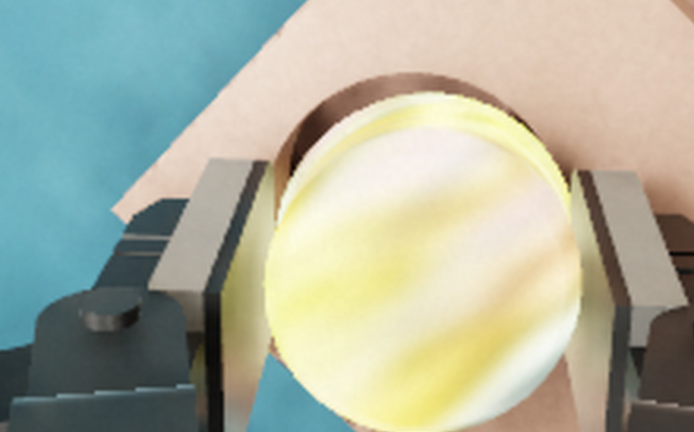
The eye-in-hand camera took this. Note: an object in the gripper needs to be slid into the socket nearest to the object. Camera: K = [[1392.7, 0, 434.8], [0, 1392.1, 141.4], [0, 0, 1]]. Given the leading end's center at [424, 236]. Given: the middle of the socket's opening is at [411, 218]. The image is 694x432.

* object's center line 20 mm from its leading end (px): [420, 282]
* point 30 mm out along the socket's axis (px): [370, 319]
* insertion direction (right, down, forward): [0.12, -0.29, 0.95]
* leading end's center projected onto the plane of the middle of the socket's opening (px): [428, 225]
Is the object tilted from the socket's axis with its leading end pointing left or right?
left
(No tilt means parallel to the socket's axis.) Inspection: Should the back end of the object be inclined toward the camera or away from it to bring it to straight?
The back end should be inclined 9° away from the camera.
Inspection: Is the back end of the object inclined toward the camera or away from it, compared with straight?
The back end is inclined 9° toward the camera.
